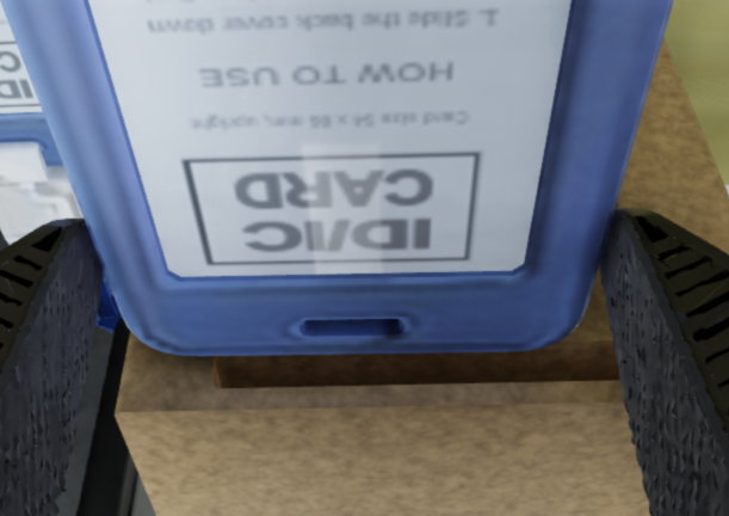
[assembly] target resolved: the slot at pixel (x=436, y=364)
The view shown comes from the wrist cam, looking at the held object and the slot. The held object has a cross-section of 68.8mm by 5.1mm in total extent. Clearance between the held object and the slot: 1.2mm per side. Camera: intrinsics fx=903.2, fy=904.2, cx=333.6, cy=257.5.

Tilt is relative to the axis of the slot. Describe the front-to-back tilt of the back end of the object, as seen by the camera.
Leaning toward the camera
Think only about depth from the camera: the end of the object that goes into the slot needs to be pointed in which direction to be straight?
Toward the camera
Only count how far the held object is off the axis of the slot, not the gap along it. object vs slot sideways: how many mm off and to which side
13.1 mm, left
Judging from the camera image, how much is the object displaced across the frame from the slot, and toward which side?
13.1 mm toward the left
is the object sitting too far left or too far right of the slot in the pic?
too far left
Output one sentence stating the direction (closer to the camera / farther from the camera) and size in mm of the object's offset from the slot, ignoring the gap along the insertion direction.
The object is 1.3 mm farther from the camera.
